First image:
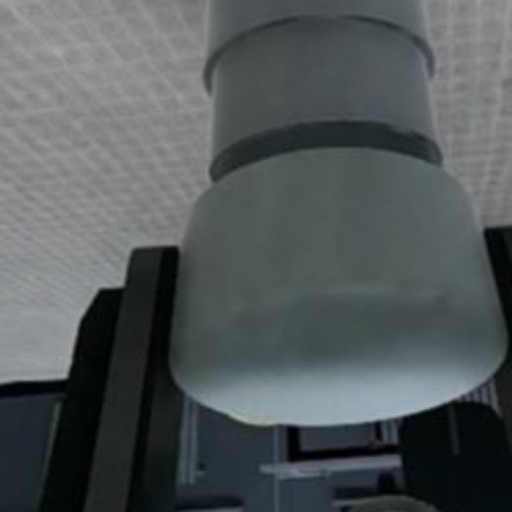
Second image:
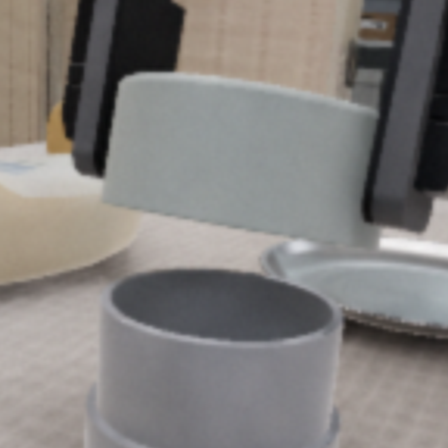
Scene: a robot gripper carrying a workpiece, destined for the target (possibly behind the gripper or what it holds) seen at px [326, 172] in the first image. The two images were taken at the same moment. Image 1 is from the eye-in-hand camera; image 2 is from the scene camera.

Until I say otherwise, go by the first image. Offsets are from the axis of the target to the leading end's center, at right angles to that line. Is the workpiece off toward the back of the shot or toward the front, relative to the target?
Toward the front
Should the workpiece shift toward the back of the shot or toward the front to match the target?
Toward the back
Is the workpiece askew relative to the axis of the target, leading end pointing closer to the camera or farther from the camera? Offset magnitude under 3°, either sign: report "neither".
Farther
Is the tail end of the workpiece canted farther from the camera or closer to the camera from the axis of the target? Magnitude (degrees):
Closer, 12°
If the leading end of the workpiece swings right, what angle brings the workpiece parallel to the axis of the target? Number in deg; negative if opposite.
0
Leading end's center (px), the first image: (330, 235)
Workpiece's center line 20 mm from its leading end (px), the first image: (338, 354)
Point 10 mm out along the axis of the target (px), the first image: (329, 224)
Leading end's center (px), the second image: (238, 226)
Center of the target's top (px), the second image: (221, 300)
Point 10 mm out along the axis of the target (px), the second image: (226, 248)
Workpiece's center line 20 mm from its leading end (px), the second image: (257, 117)
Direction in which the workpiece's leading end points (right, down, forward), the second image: [-0.17, 0.98, 0.10]
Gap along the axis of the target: 13.4 mm
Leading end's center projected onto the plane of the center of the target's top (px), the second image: (232, 295)
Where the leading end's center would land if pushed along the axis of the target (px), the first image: (325, 163)
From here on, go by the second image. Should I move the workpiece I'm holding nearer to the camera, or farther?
I should move it nearer.
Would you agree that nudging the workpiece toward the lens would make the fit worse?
No
